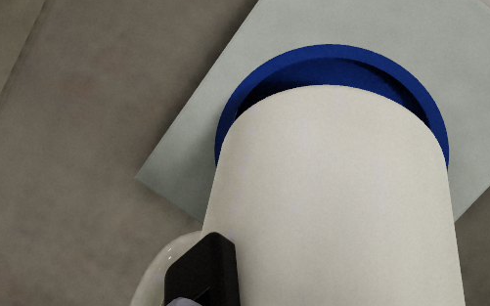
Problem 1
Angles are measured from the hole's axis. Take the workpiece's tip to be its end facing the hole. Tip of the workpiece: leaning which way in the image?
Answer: Right

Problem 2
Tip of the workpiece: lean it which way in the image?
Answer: Left

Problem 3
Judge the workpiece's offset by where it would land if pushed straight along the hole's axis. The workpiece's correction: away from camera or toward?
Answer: Away from the camera.

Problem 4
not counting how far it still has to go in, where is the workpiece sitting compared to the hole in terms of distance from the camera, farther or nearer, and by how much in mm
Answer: nearer, 4.5 mm

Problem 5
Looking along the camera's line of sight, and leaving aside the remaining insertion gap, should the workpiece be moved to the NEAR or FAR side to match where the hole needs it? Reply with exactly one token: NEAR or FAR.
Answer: FAR

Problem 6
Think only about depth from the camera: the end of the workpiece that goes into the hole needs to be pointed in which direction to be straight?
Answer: Away from the camera

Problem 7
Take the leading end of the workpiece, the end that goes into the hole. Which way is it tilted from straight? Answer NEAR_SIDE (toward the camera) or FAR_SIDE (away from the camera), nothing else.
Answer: NEAR_SIDE

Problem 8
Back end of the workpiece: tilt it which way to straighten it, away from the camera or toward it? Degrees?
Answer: Toward the camera, 22°
